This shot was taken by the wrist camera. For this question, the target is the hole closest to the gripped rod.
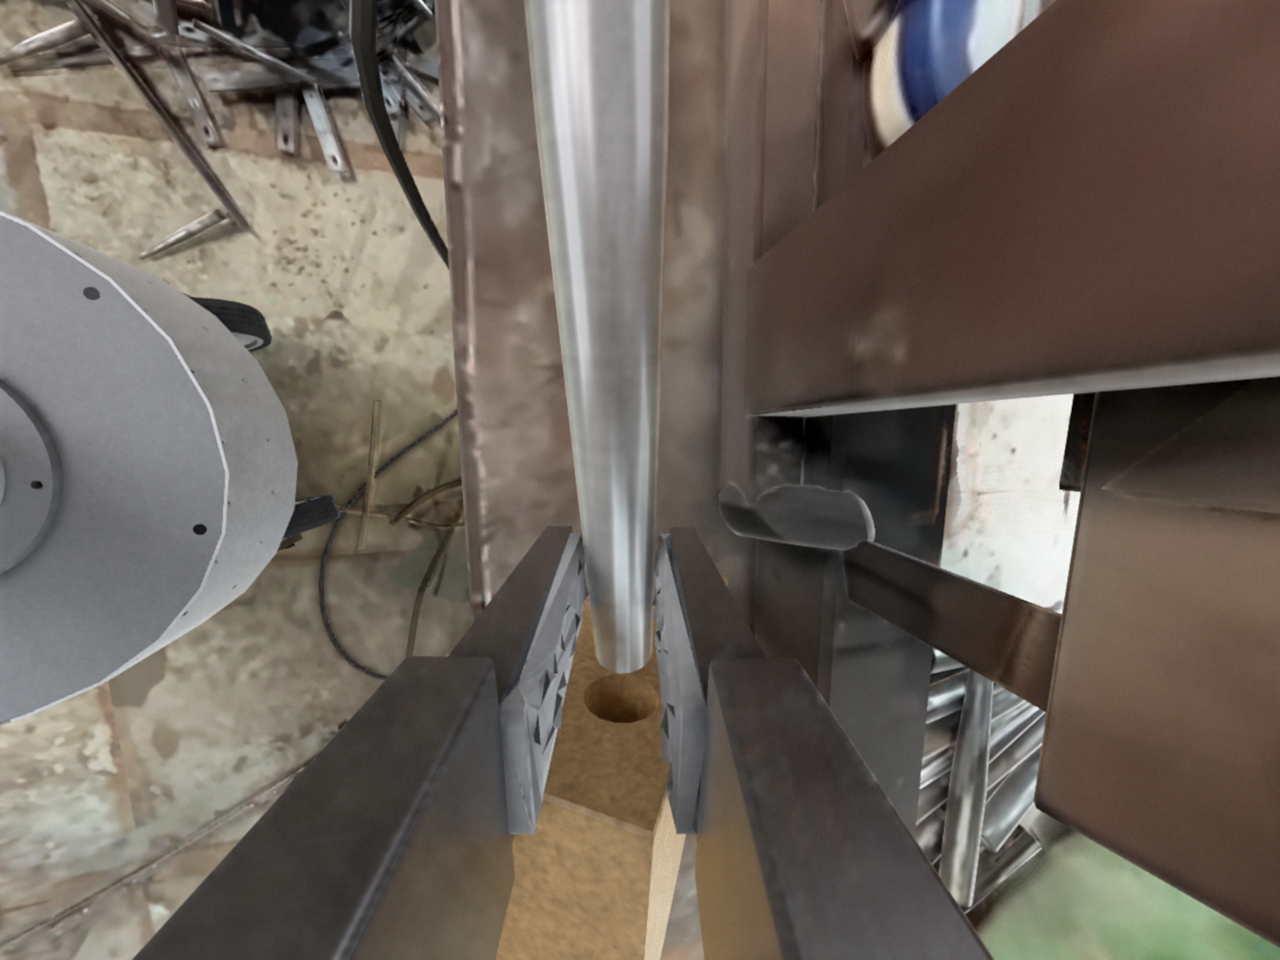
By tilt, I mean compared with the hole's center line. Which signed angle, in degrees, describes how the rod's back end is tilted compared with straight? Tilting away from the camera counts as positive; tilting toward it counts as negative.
-17°

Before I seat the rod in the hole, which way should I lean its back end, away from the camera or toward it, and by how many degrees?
Away from the camera, by 17 degrees.

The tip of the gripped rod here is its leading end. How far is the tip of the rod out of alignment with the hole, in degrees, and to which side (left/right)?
5 degrees, right

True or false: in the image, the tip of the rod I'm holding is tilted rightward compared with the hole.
True

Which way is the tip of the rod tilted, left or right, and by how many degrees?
Right, 5 degrees
